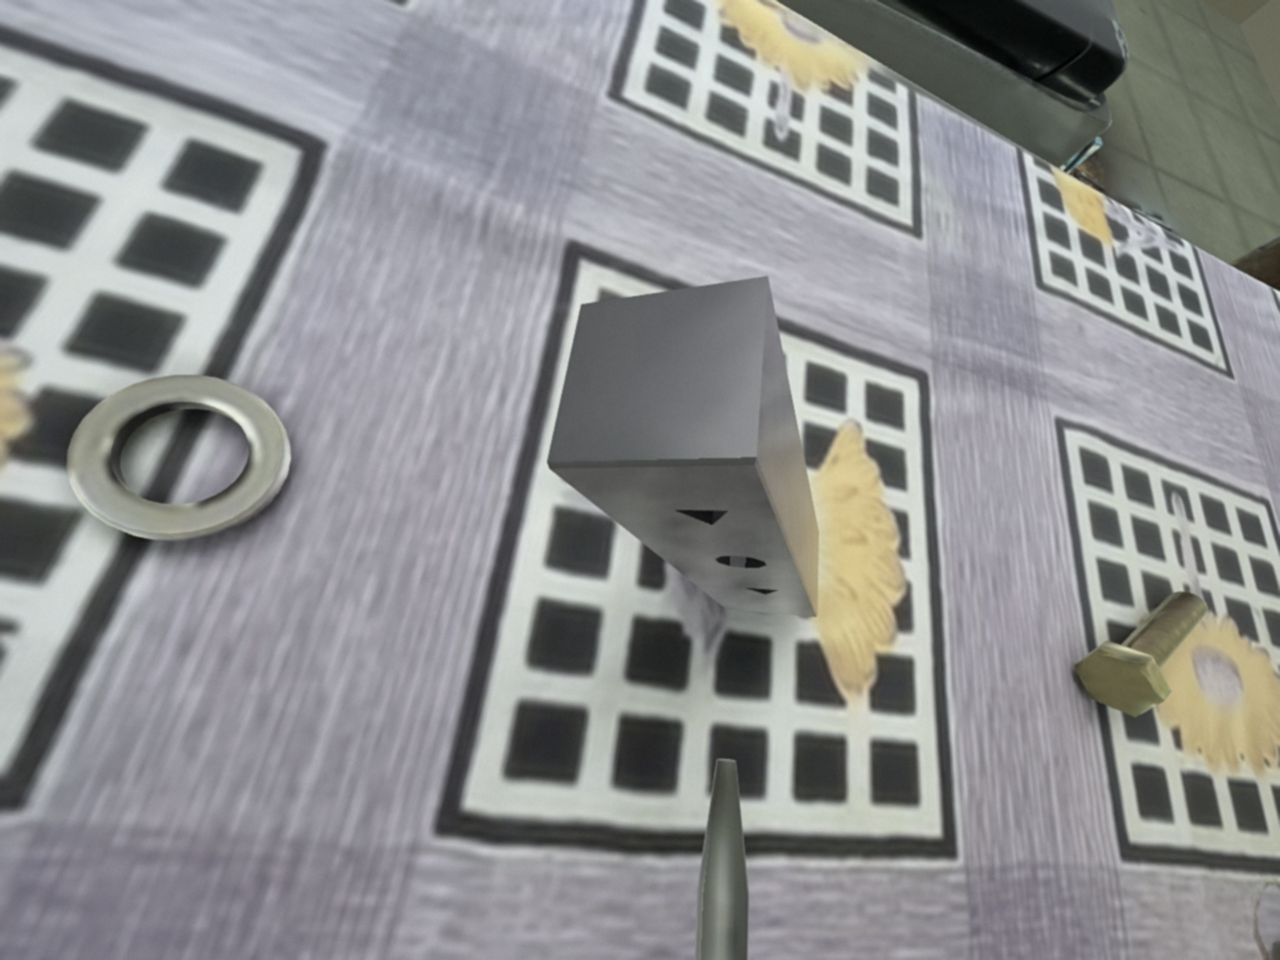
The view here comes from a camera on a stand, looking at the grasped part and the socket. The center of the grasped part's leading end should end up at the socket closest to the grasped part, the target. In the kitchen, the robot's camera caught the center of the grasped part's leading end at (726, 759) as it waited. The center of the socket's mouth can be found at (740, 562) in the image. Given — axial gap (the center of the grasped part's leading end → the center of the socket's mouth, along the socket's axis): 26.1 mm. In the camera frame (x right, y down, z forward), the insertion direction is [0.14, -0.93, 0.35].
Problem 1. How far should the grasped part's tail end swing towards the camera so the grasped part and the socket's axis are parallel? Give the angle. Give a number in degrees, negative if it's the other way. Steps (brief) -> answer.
If it were straight, the grasped part would be seen about 96° from end-on
It's seen about 97° from end-on
Its tail end leans 97 - 96 = 1° away from the camera, so its leading end points towards the camera
Answer: +1

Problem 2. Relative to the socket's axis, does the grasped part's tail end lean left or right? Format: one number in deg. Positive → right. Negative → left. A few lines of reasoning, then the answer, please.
Leading end at (726, 759)
10 mm back along its center line: (723, 848)
If it were straight, that would be at (720, 847)
The difference has a component of 2.8 px right
At about 8.13 px/mm, that's 2.8 / 8.13 = 0.3 mm
Its tail end leans asin(0.3 / 10) = 2° that way, so its leading end points left
Answer: +2

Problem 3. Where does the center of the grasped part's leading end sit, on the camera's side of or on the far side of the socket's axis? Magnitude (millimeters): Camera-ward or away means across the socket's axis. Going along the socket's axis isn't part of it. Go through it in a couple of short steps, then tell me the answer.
Leading end at (726, 759), socket at (740, 562)
Gap along the axis ≈ 26.1 mm
Pushed straight in, it lands at (739, 566)
Its miss has a component of 4.7 px away from the camera
Scale that way ≈ 1.51 px/mm
Offset = 4.7 / 1.51 = 3.1 mm
Answer: 3.1 mm to the far side
